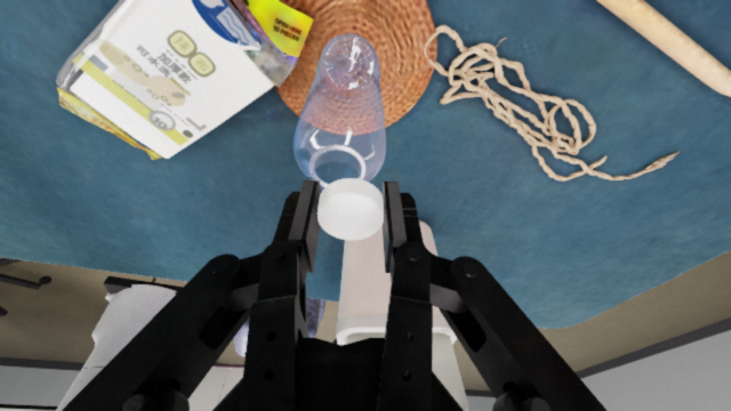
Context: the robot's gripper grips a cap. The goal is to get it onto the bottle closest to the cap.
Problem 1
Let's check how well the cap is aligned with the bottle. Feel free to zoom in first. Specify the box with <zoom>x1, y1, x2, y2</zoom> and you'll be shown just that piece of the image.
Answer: <zoom>310, 140, 450, 280</zoom>
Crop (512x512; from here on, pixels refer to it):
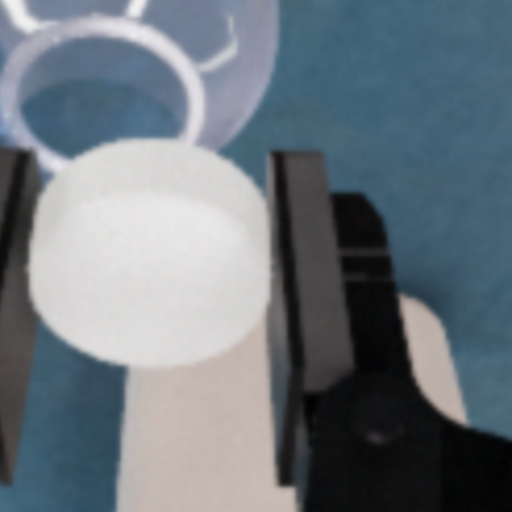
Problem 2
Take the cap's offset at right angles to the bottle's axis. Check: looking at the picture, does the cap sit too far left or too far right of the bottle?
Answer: Too far right
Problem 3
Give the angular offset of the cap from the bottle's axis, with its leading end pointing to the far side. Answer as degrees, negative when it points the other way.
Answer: 2.4
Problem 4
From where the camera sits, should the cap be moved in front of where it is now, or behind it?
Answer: in front
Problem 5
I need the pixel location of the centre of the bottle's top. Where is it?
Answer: (102, 108)
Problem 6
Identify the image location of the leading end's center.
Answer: (153, 232)
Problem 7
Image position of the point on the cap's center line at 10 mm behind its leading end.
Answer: (150, 286)
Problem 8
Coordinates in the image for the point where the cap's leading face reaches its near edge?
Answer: (163, 137)
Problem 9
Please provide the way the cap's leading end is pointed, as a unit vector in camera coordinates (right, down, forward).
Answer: [0.00, -0.68, 0.73]
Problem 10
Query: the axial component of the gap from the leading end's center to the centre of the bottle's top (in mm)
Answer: 22.7
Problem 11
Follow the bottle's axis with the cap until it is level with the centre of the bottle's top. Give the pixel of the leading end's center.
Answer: (158, 124)
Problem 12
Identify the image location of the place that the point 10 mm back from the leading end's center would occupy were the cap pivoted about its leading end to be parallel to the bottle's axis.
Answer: (150, 288)
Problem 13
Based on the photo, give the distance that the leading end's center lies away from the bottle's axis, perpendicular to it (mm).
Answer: 8.6
